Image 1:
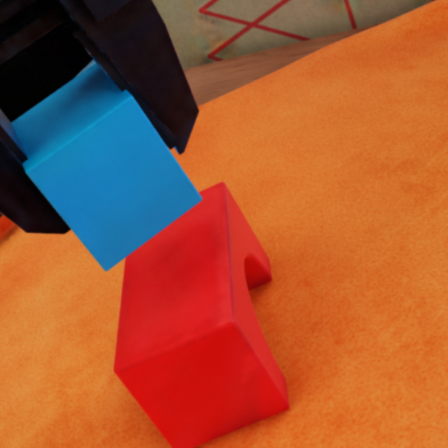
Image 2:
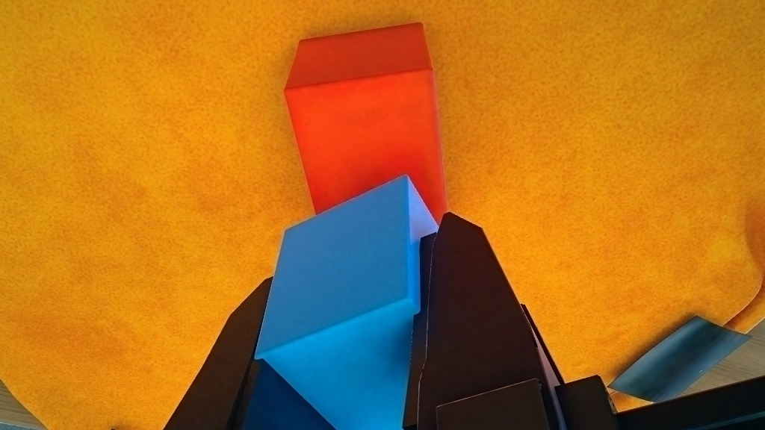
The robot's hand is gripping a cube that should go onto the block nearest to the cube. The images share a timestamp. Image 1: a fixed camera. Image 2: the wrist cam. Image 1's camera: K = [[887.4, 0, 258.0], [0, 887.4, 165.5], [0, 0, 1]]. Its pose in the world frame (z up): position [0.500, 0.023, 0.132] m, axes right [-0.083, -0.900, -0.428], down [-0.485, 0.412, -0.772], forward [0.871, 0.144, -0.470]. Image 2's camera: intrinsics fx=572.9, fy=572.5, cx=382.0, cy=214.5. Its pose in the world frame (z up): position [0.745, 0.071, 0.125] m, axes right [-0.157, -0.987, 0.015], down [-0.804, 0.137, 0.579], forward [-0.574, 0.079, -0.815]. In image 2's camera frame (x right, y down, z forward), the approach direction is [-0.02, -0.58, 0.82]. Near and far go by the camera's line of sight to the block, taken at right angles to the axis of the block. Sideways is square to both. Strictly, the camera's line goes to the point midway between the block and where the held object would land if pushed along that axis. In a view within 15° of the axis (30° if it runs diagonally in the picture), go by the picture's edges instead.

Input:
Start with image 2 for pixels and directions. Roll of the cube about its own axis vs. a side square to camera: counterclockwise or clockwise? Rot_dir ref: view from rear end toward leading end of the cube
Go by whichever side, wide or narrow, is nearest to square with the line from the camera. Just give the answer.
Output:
counterclockwise
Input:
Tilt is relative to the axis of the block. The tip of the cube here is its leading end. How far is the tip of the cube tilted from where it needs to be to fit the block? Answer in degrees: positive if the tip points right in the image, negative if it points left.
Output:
+2°
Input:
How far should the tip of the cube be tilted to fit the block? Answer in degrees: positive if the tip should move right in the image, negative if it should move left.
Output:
-2°
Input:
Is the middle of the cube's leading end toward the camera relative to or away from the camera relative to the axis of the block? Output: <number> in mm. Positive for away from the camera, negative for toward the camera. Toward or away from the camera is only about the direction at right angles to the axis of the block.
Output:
0.0
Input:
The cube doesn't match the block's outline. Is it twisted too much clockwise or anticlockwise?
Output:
anticlockwise
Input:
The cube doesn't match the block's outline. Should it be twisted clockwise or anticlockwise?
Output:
clockwise
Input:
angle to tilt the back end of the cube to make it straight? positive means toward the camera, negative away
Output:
+3°
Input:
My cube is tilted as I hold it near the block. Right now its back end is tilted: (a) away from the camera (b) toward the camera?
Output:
a
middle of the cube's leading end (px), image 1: [137, 209]
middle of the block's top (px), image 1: [173, 265]
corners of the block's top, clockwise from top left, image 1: [127, 222], [224, 179], [233, 320], [111, 371]
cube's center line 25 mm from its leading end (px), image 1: [76, 127]
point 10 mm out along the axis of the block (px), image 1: [153, 234]
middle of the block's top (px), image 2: [379, 205]
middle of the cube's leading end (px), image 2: [380, 257]
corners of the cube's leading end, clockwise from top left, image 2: [280, 226], [407, 172], [474, 285], [359, 324]
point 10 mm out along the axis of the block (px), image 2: [380, 233]
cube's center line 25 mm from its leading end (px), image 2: [377, 363]
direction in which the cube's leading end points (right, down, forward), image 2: [0.02, -0.62, 0.79]
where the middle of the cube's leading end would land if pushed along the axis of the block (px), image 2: [379, 205]
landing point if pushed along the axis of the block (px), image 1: [173, 264]
